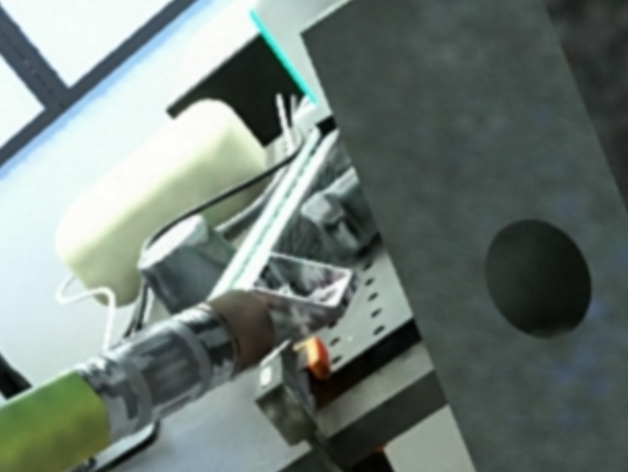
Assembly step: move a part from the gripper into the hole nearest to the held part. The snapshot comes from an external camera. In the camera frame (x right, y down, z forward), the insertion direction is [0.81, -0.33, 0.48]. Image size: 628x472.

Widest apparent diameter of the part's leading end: 78 px
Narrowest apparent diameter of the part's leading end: 50 px
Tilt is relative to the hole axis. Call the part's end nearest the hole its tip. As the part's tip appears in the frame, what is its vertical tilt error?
Tip tilted up
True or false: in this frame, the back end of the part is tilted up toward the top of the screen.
False
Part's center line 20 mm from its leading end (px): (75, 414)
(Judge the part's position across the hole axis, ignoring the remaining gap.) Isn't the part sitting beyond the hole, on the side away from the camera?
Yes
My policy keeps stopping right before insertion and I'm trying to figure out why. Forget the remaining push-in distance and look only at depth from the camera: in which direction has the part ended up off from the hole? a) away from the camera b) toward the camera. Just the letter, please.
a
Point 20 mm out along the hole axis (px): (398, 341)
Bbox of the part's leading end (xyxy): [221, 286, 279, 359]
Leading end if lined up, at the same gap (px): (285, 392)
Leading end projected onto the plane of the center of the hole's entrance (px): (503, 219)
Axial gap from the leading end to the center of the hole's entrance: 34.5 mm
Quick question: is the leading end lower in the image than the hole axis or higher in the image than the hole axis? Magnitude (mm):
Higher, 6.8 mm
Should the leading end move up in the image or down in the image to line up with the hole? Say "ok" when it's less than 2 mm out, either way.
Down
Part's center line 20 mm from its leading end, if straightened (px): (68, 397)
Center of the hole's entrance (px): (536, 279)
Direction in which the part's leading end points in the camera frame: [0.78, -0.40, 0.48]
